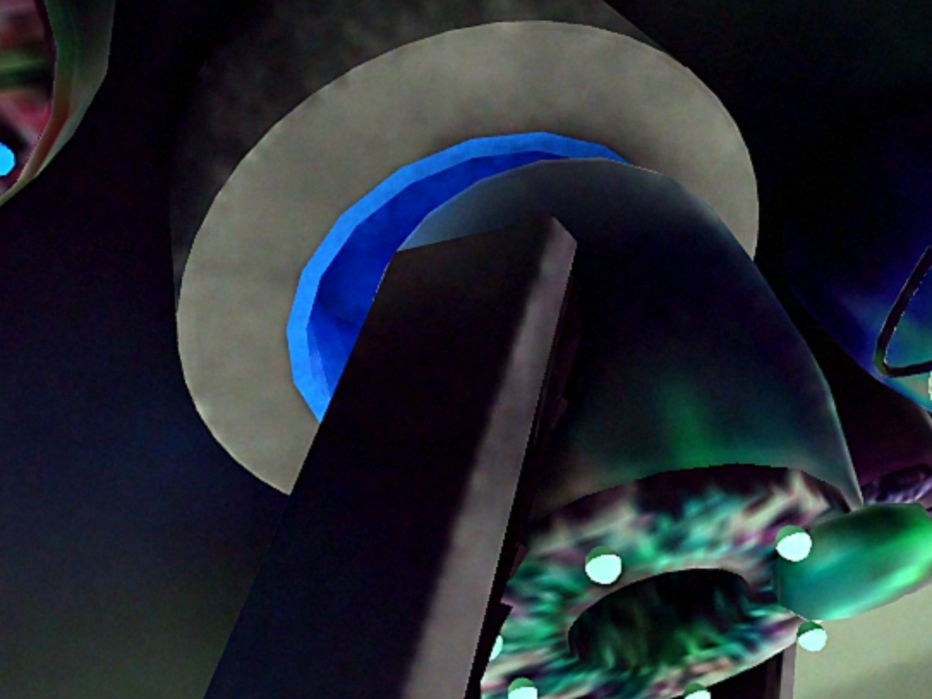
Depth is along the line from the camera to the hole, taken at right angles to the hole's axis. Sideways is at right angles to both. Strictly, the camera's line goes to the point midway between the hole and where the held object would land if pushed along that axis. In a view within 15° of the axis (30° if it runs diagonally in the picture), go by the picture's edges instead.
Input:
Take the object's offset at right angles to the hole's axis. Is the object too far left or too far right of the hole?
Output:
right
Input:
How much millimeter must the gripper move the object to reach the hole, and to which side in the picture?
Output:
8 mm to the left
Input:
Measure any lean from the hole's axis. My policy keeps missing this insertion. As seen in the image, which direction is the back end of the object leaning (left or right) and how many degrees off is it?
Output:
Left, 8 degrees
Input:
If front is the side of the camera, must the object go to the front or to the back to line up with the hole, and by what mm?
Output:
To the back, 2 mm.
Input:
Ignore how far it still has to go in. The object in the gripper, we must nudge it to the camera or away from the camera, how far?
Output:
Away from the camera, 2 mm.
